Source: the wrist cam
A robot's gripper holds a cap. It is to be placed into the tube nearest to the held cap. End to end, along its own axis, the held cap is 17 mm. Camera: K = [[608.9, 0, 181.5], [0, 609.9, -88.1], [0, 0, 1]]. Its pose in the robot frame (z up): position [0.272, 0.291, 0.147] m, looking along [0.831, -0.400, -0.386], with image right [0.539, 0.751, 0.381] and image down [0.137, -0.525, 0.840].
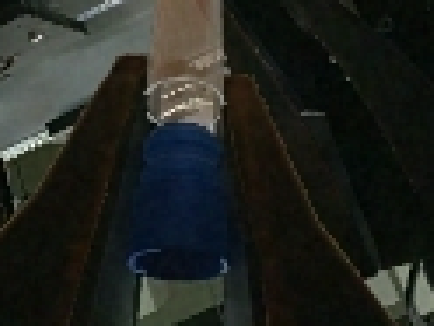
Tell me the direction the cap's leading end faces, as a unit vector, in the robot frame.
[0.53, 0.10, -0.84]
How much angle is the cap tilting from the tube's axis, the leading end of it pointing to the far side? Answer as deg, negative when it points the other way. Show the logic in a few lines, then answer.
If it were straight, the cap would be seen about 55° from end-on
It's seen about 63° from end-on
Its rear end leans 63 - 55 = 8° to the far side, so its leading end points to the near side
Final answer: -8
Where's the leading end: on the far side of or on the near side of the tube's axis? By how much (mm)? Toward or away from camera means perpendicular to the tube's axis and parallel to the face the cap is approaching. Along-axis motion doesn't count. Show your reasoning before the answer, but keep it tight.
Leading end at (183, 136), tube at (183, 105)
Gap along the axis ≈ 3.9 mm
Pushed straight in, it lands at (184, 114)
Its miss has a component of 8.9 px to the far side
Scale that way ≈ 4.31 px/mm
Offset = 8.9 / 4.31 = 2.1 mm
Final answer: 2.1 mm to the far side
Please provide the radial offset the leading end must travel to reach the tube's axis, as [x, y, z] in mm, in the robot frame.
[-1.3, 1.3, -1.0]
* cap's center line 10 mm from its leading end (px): (180, 209)
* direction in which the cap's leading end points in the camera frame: [0.04, -0.68, 0.73]
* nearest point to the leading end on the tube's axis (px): (182, 127)
